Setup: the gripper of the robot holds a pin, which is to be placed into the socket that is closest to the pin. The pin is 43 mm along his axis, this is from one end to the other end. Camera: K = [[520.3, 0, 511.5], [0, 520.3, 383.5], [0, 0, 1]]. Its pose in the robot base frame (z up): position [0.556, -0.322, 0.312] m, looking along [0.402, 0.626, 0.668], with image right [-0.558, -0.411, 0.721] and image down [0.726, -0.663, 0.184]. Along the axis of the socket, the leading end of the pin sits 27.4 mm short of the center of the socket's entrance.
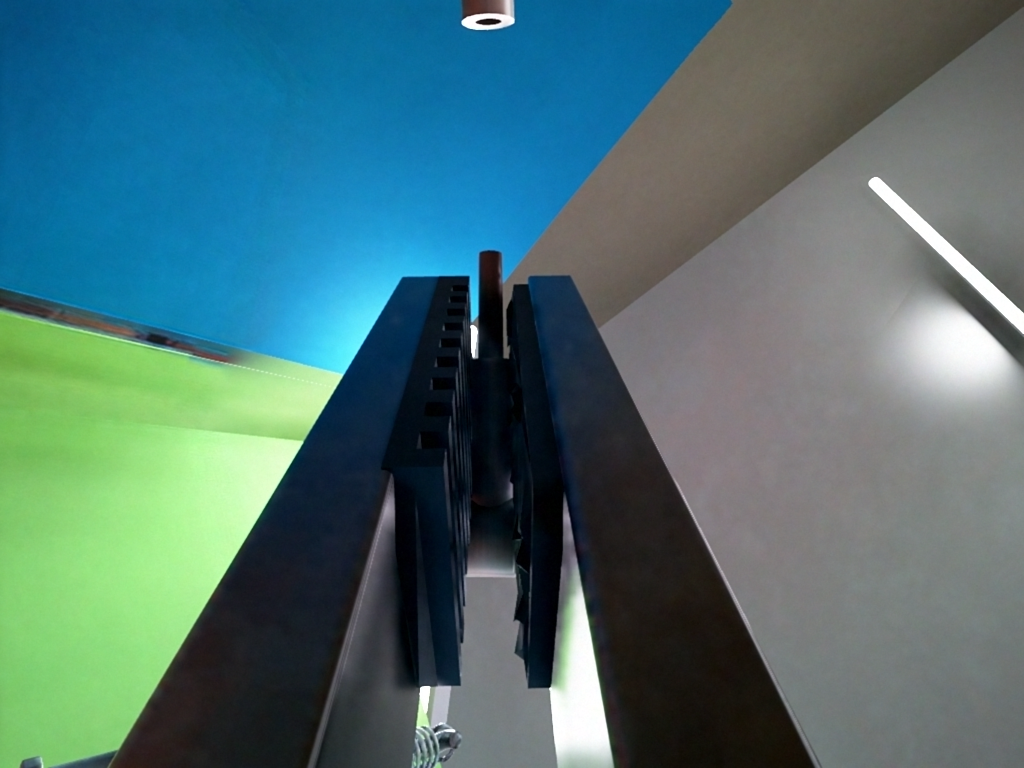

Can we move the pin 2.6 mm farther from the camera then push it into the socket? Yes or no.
No. Swing the pin's tail end 22.3° farther from the camera, pivoting on its leading end. Then make that move, and push it straight in.

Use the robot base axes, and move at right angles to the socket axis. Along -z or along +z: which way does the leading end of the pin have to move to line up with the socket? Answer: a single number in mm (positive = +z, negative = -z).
1.4

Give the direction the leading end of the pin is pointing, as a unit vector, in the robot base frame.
[-0.70, 0.70, -0.15]

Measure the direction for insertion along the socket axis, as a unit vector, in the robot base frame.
[-0.82, 0.42, -0.39]

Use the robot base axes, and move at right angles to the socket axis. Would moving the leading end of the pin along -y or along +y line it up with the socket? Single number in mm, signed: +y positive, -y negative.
2.2

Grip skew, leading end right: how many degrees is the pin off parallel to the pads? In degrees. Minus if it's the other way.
0.4

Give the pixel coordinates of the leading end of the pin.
x=490, y=251

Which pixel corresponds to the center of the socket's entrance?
x=488, y=20

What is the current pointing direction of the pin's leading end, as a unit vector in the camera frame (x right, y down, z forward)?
[-0.01, -1.00, 0.06]

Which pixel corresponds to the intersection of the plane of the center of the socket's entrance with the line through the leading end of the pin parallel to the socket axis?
x=488, y=13

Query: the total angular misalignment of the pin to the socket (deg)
22.3
